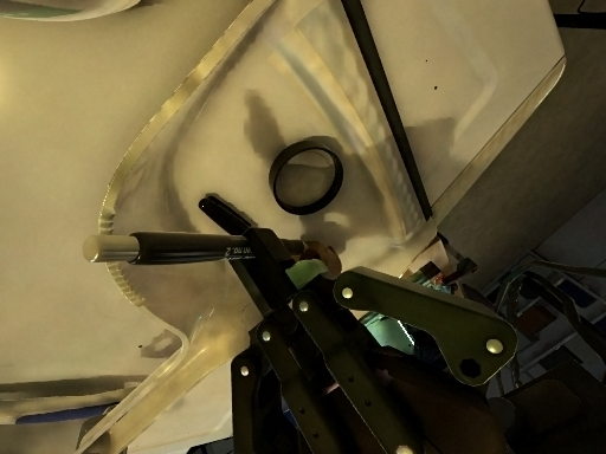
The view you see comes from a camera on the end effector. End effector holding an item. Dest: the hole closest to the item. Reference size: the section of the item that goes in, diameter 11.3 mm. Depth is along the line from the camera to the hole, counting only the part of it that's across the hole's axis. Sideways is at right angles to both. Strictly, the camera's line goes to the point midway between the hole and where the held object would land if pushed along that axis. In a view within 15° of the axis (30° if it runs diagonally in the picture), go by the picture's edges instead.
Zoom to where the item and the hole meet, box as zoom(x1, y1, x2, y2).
zoom(240, 190, 360, 310)
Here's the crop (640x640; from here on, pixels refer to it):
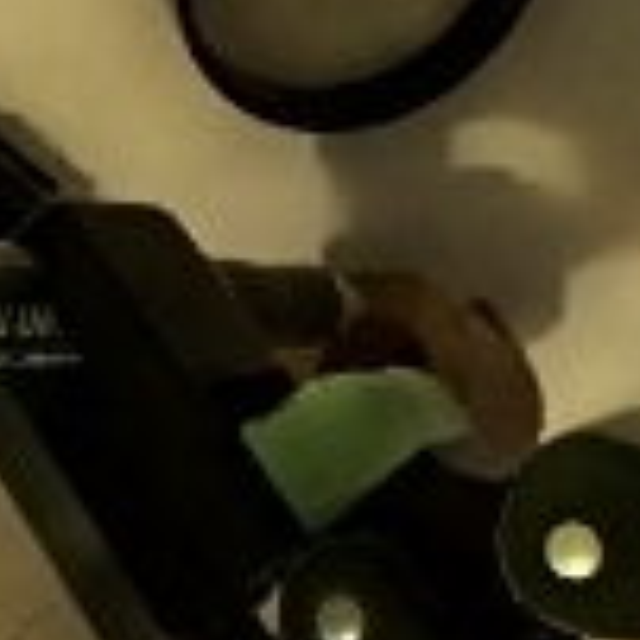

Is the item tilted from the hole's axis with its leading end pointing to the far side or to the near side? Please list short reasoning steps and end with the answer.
Leading end at [357, 305]
50 mm back along its center line: [192, 307]
If it were straight, that would be at [194, 208]
The difference has a component of 40.8 px to the near side
At about 7.57 px/mm, that's 40.8 / 7.57 = 5.4 mm
Its tail end leans asin(5.4 / 50) = 6° that way, so its leading end points to the far side
So: far side

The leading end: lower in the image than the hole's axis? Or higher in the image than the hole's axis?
higher

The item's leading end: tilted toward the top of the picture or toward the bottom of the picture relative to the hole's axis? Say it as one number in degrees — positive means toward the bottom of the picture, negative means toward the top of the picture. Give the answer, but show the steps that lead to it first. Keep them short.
Leading end at [357, 305]
50 mm back along its center line: [192, 307]
If it were straight, that would be at [194, 208]
The difference has a component of 88.2 px toward the bottom of the picture
At about 8.96 px/mm, that's 88.2 / 8.96 = 9.8 mm
Its tail end leans asin(9.8 / 50) = 11° that way, so its leading end points toward the top of the picture
So: -11

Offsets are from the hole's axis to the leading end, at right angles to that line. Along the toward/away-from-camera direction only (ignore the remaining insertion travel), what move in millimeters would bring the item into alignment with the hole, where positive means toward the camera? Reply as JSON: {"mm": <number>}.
{"mm": 5.4}

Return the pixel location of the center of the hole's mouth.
[371, 371]

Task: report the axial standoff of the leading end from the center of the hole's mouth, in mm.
3.2 mm

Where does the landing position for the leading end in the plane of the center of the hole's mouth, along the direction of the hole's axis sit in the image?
[365, 310]
